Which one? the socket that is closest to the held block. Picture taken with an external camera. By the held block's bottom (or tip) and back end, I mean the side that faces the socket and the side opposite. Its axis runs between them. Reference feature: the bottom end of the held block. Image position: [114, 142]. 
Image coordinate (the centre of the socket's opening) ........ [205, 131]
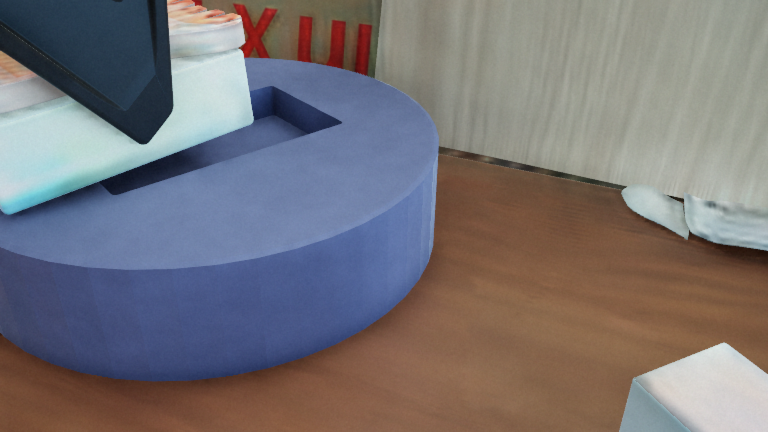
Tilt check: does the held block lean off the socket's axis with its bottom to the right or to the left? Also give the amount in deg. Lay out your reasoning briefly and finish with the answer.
Bottom at [114, 142]
10 mm back along its center line: [104, 108]
If it were straight, that would be at [107, 108]
The difference has a component of 2.6 px to the left
At about 4.04 px/mm, that's 2.6 / 4.04 = 0.6 mm
Its back end leans asin(0.6 / 10) = 3° that way, so its bottom points to the right
So: right, 3°
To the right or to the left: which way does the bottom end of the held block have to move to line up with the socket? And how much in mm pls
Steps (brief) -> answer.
Bottom at [114, 142], socket at [205, 131]
Gap along the axis ≈ 3.0 mm
Pushed straight in, it lands at [116, 152]
Its miss has a component of 91.3 px to the left
Scale that way ≈ 3.7 px/mm
Offset = 91.3 / 3.7 = 24.7 mm
So: right, 24.7 mm
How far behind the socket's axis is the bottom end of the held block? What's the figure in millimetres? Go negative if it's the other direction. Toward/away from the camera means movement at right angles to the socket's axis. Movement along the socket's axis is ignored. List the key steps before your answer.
Bottom at [114, 142], socket at [205, 131]
Gap along the axis ≈ 3.0 mm
Pushed straight in, it lands at [116, 152]
Its miss has a component of 9.5 px toward the viewer
Scale that way ≈ 1.47 px/mm
Offset = 9.5 / 1.47 = 6.5 mm
So: -6.5
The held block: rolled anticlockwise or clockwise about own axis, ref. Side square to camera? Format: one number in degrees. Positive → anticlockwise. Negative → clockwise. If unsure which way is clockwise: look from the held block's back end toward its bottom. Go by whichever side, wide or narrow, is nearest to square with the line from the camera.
16
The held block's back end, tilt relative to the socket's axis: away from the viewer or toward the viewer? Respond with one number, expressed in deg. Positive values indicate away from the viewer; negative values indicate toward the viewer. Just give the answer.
-2
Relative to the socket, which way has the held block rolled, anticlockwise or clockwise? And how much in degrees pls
anticlockwise, 1°
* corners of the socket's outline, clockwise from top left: [57, 141], [272, 85], [344, 122], [113, 196]
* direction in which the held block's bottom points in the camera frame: [0.04, 0.83, 0.56]
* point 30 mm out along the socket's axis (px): [191, 29]
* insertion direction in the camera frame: [-0.01, 0.86, 0.52]
